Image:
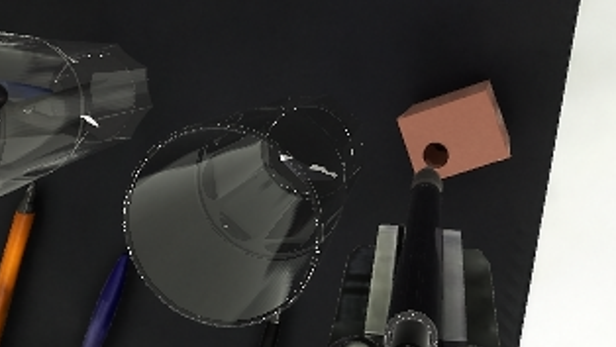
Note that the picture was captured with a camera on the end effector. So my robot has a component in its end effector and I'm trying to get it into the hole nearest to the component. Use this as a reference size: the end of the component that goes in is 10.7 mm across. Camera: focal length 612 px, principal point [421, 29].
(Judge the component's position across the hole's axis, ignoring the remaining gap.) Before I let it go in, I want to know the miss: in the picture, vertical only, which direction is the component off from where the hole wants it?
Up
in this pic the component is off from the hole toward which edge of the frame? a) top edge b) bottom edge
a
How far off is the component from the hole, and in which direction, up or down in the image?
4 mm up
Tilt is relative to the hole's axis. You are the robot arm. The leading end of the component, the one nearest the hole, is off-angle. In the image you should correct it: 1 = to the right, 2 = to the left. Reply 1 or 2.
1
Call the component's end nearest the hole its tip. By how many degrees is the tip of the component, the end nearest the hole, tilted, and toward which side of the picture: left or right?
5.2° to the left
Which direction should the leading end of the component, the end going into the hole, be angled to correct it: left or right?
right
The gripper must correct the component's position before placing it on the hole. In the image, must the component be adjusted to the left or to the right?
To the left
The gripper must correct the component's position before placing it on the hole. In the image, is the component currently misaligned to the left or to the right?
To the right
